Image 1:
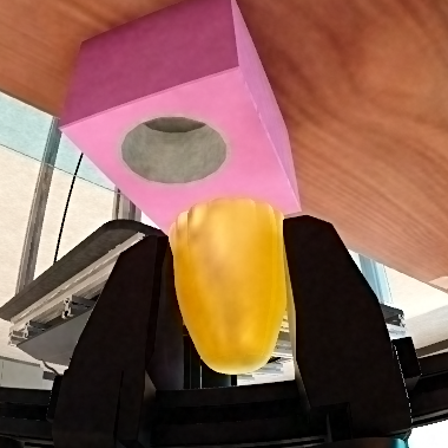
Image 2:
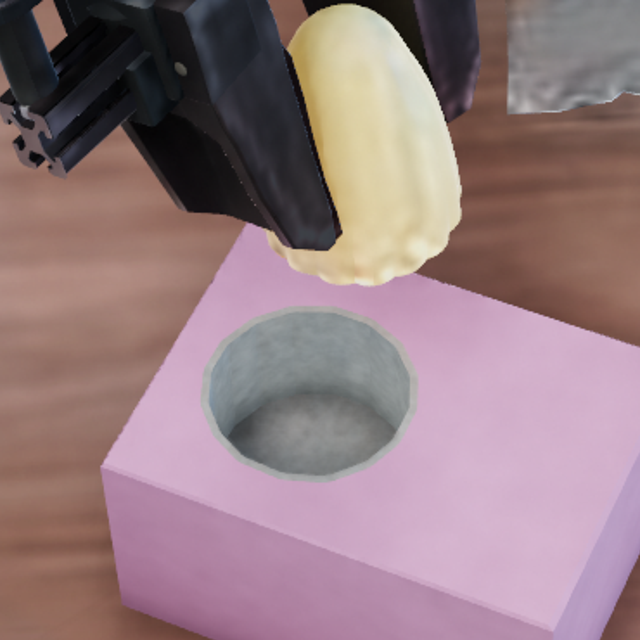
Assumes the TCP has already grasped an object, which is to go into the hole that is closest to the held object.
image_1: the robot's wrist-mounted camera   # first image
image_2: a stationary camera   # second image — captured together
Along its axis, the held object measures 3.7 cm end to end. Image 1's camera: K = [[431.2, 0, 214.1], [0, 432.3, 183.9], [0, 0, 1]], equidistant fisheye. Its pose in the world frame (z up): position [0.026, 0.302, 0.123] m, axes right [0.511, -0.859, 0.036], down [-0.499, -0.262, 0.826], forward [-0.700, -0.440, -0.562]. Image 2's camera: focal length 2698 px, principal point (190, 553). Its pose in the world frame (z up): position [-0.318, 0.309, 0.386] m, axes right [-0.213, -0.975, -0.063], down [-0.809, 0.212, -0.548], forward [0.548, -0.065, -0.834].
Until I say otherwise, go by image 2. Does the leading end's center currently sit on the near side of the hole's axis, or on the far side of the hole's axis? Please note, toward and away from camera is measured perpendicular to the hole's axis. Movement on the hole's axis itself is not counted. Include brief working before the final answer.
Image 2: leading end at (360, 213), hole at (309, 392)
Image 1: leading end at (227, 231), hole at (173, 153)
Let g be the gap along the axis, d the offset away from image 2's camera, and s the offset to the right in image 2
s ≈ 8.8 mm
In image 2 it looks 26.8 mm out along the axis: 0.6 g + 0.8 d - 0.01 s = 26.8
In image 1 it looks 19.7 mm out along the axis: 0.78 g - 0.49 d + 0.38 s = 19.7
Solving: g = 28.6 mm, d = 12.2 mm
=> Far side
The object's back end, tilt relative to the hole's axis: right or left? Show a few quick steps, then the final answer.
Leading end at (360, 213)
30 mm back along its center line: (346, 66)
If it were straight, that would be at (358, 76)
The difference has a component of 11.2 px left
At about 6.99 px/mm, that's 11.2 / 6.99 = 1.6 mm
Its back end leans asin(1.6 / 30) = 3° that way, so its leading end points right
=> Left
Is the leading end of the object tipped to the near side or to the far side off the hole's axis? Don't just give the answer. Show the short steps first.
If it were straight, the object would be seen about 40° from end-on
It's seen about 44° from end-on
Its back end leans 44 - 40 = 4° to the far side, so its leading end points to the near side
=> Near side
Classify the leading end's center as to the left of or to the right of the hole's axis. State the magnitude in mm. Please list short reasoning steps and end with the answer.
Leading end at (360, 213), hole at (309, 392)
Gap along the axis ≈ 28.5 mm
Pushed straight in, it lands at (362, 328)
Its miss has a component of 54.8 px right
Scale that way ≈ 6.26 px/mm
Offset = 54.8 / 6.26 = 8.8 mm
=> 8.8 mm right
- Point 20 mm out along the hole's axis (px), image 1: (171, 210)
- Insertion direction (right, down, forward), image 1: [-0.04, -0.83, 0.56]
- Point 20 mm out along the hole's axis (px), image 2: (305, 313)
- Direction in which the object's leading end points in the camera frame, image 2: [0.12, 0.60, 0.79]
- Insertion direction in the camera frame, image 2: [0.06, 0.55, 0.83]
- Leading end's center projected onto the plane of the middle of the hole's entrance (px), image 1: (222, 146)
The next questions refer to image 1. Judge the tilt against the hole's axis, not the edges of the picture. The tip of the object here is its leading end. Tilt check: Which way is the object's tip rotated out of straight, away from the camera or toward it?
The tip is rotated 5° away from the camera.
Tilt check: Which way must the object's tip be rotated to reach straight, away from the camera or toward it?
The tip must be rotated 5° toward the camera.
